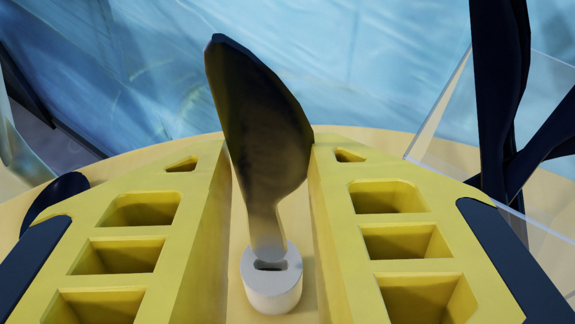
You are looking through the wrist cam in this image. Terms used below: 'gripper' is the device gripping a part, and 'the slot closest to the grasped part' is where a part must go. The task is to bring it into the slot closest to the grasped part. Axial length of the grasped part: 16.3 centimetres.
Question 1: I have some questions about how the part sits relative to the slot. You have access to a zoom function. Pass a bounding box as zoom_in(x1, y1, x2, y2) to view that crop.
zoom_in(210, 200, 330, 320)
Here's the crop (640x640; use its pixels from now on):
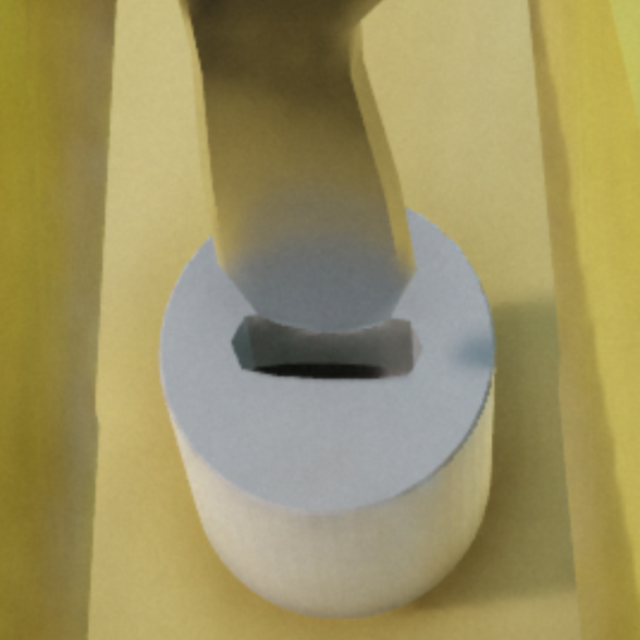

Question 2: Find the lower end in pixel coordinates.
(324, 314)

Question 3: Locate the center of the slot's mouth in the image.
(326, 345)

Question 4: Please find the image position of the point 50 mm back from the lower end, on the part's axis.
(318, 174)

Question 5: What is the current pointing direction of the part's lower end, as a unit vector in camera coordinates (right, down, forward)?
[-0.02, 0.34, 0.94]

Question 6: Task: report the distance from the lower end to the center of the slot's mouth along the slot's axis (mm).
13.9 mm

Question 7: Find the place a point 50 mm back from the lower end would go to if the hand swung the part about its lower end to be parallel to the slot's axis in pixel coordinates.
(292, 49)

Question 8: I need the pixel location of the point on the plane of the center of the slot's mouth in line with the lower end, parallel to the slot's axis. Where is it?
(331, 370)

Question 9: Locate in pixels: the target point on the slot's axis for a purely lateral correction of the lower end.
(319, 288)

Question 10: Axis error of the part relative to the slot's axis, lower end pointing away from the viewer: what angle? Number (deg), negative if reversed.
+9.3

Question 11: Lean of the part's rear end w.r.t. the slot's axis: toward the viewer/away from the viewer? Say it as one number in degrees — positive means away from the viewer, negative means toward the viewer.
-9.3

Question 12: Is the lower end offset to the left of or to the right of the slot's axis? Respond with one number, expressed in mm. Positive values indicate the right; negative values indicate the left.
+0.1

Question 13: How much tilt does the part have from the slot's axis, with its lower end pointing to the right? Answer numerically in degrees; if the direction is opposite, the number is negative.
-0.8

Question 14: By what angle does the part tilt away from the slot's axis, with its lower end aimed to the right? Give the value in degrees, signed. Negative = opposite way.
-0.8

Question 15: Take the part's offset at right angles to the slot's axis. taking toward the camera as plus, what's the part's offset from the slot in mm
+2.1 mm
